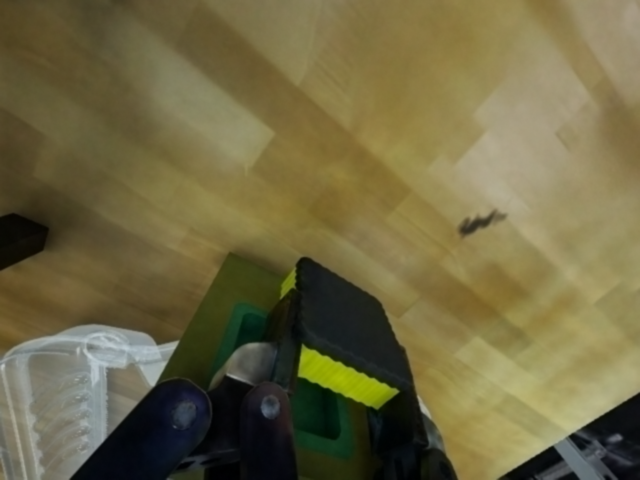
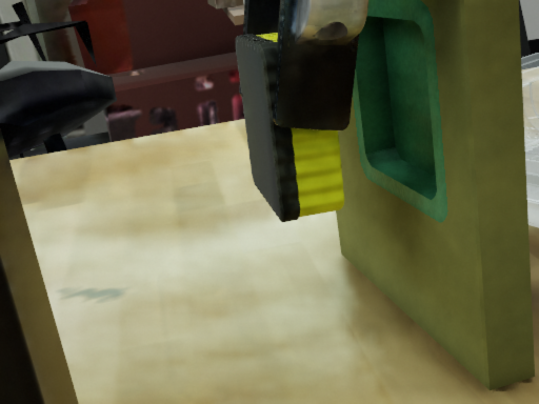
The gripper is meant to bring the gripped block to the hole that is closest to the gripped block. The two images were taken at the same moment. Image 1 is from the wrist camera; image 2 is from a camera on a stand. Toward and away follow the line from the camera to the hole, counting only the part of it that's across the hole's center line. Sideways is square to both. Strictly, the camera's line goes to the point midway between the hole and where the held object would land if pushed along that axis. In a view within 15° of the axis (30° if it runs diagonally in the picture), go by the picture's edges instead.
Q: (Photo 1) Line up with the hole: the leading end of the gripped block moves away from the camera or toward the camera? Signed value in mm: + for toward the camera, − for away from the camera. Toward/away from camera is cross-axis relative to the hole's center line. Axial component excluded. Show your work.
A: Photo 1: leading end at (325, 339), hole at (287, 367)
Photo 2: leading end at (316, 114), hole at (390, 102)
Let g be the gap along the axis, d the offset away from photo 1's camera, and s the offset to the right in photo 1
s ≈ 6.2 mm
In photo 1 it looks 19.0 mm out along the axis: 0.74 g + 0.67 d - 0.02 s = 19.0
In photo 2 it looks -1.0 mm across the axis (down is positive): 0.74 d - 0.67 s = -1.0
Solving: g = 22.0 mm, d = 4.3 mm
=> +4.3

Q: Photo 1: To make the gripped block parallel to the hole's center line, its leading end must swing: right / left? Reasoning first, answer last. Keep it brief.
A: Leading end at (325, 339)
10 mm back along its center line: (339, 325)
If it were straight, that would be at (337, 323)
The difference has a component of 2.1 px right
At about 2.36 px/mm, that's 2.1 / 2.36 = 0.9 mm
Its tail end leans asin(0.9 / 10) = 5° that way, so its leading end points left
=> Right

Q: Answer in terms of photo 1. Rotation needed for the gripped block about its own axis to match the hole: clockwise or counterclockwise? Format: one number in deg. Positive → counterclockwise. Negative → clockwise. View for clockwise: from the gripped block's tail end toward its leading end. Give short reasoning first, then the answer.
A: Across its leading end, its midline runs from (276, 315) to (368, 360)
Matched to the hole, that would run from (277, 314) to (368, 361)
So it's rolled about 1° counterclockwise
=> -1
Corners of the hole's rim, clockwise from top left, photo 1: (244, 309), (329, 344), (342, 443), (216, 404)
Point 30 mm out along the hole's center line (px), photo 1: (320, 321)
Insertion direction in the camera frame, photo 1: [-0.52, 0.80, 0.30]
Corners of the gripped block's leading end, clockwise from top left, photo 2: (290, 29), (331, 38), (347, 213), (305, 173)
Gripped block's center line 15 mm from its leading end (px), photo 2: (269, 122)
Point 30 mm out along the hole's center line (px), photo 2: (299, 121)
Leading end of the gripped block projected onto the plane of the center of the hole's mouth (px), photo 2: (381, 101)
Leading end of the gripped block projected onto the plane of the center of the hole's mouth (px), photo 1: (301, 371)

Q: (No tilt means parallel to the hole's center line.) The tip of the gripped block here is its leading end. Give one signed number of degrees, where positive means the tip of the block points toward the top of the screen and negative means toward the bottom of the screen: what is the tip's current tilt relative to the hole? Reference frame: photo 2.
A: -3
